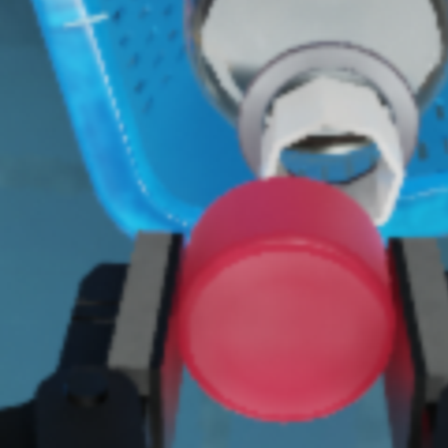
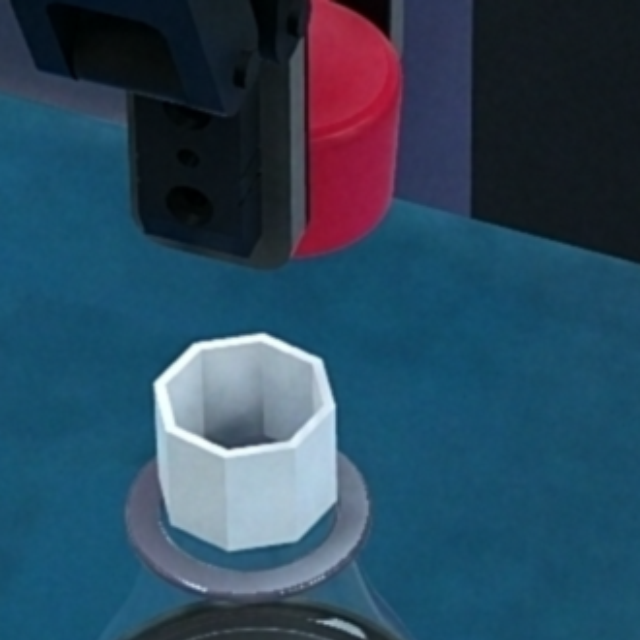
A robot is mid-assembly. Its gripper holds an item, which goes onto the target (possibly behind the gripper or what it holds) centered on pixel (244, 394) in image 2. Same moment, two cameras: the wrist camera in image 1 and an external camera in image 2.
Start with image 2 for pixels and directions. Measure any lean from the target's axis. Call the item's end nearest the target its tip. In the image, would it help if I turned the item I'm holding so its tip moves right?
Yes

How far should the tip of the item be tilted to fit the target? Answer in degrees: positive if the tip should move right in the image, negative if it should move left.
+4°

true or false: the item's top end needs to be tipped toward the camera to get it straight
false

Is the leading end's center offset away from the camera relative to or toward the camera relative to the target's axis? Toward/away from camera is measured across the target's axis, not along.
away

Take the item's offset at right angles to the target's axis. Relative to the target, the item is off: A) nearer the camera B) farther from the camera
B
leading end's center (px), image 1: (285, 268)
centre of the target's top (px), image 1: (332, 183)
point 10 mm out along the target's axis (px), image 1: (333, 211)
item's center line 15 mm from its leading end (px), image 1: (285, 317)
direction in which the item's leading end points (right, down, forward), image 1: [-0.01, -0.20, 0.98]
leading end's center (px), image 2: (278, 179)
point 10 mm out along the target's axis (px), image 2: (242, 339)
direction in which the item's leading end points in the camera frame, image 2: [-0.06, 0.69, 0.72]
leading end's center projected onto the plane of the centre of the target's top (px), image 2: (283, 361)
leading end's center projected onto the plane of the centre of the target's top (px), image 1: (285, 168)
